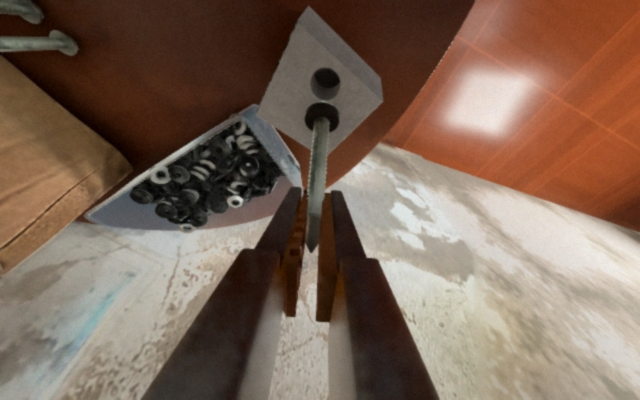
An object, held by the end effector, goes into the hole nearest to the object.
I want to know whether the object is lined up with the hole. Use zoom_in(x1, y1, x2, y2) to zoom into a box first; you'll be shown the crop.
zoom_in(180, 10, 450, 280)
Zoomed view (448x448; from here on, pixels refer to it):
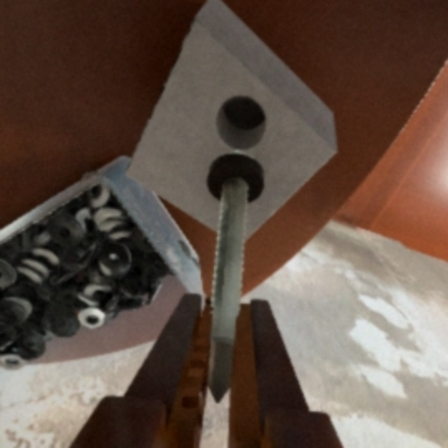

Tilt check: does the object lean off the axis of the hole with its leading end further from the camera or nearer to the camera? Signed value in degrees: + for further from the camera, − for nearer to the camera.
-15

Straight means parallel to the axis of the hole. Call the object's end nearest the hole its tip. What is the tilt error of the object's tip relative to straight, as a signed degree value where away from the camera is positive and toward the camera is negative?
-15°

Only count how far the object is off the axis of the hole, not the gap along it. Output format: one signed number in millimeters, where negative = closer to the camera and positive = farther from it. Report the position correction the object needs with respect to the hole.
3.1

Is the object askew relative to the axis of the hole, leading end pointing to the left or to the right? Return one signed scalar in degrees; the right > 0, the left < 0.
-7

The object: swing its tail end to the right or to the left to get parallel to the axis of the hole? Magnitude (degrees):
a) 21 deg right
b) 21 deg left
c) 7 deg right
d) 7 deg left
d

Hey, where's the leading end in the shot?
[237, 164]

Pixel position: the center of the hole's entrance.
[240, 124]

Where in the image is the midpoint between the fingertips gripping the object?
[223, 328]

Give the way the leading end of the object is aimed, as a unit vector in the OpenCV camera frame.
[0.07, -0.94, 0.34]

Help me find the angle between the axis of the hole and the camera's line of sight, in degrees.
24

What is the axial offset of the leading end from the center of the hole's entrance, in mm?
27.4

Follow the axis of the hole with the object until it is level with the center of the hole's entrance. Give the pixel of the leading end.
[248, 115]

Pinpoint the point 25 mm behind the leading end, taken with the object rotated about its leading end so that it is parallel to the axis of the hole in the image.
[222, 230]

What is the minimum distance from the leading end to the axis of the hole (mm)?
3.4
